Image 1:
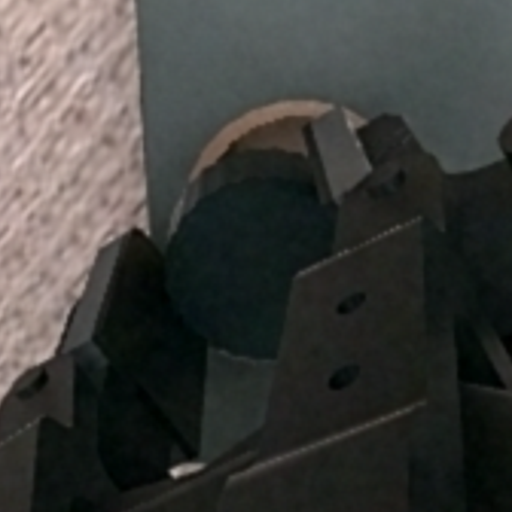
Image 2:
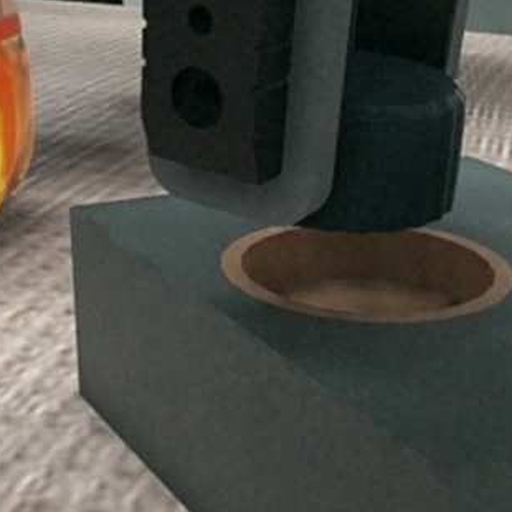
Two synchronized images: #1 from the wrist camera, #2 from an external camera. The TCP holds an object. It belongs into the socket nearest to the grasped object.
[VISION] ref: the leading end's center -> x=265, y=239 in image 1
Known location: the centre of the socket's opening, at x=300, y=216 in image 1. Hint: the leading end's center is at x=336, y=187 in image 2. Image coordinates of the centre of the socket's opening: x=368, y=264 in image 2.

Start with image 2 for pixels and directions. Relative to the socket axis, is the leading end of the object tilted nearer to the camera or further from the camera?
further
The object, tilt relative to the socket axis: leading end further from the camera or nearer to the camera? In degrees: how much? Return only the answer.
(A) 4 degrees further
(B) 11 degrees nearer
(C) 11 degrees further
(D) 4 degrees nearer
A
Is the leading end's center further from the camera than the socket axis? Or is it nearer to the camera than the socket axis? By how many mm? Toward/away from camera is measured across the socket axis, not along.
3.8 mm nearer
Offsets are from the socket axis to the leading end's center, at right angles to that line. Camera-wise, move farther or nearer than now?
Farther
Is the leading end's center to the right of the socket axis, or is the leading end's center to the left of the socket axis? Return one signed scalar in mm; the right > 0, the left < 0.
-5.0
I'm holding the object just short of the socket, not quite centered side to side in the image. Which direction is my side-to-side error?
Leftward.
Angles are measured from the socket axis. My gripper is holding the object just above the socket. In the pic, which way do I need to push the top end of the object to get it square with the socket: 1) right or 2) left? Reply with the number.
2
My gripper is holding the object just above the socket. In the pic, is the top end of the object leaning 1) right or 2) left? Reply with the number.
1
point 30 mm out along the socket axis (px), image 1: x=310, y=275
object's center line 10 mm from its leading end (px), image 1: x=266, y=264
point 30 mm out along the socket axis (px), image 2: x=382, y=46
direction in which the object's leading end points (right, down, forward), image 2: [-0.09, 0.88, 0.46]
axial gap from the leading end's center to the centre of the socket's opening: 12.0 mm
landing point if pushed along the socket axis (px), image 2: x=332, y=271
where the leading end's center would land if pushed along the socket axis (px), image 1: x=264, y=218
